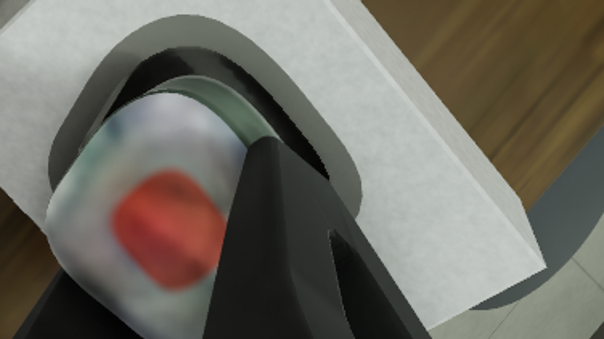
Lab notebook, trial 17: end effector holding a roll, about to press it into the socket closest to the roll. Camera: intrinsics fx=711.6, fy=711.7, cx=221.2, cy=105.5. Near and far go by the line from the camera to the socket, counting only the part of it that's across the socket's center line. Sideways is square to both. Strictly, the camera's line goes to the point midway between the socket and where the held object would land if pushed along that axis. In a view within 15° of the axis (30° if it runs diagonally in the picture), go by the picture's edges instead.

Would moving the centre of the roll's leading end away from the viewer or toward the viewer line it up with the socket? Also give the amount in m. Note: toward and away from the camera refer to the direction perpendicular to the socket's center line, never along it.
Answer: toward, 0.0002 m
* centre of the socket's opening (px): [197, 174]
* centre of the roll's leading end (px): [200, 197]
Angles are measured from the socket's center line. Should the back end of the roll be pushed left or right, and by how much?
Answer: Right, 7°
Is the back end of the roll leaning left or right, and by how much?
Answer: Left, 7°
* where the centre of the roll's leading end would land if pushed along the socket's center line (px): [208, 180]
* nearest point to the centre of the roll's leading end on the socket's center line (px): [189, 190]
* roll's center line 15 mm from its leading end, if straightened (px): [174, 250]
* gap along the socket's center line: 0.0057 m
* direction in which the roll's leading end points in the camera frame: [0.27, -0.21, 0.94]
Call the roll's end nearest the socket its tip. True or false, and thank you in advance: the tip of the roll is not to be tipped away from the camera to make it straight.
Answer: True
